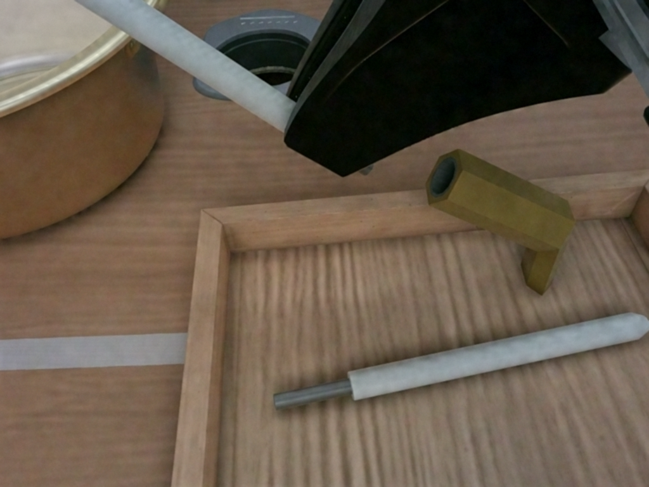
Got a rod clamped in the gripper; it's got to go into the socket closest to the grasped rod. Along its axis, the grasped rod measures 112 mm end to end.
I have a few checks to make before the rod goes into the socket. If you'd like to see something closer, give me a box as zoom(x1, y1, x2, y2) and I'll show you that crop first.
zoom(320, 120, 460, 260)
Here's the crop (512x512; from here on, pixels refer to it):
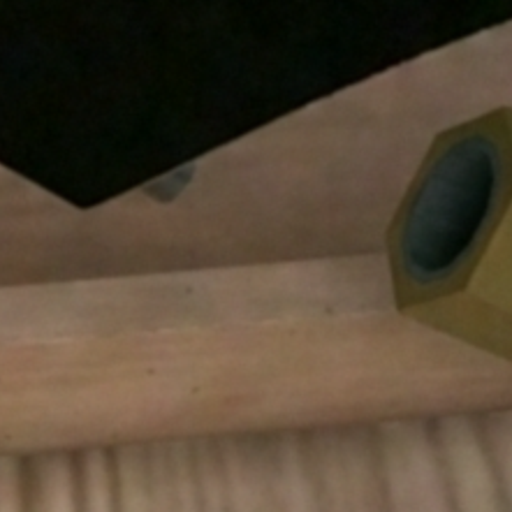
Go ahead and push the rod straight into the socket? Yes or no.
No. Tilt the rod's tail end 9 deg toward the bottom of the picture and 4 deg further from the camera, pivoting on its leading end. Move the rod 6 mm toward the top of the picture and 8 mm nearer to the camera. Then push it straight in.
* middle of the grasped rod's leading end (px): (177, 178)
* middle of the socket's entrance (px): (449, 209)
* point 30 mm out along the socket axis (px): (106, 54)
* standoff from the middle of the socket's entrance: 18 mm
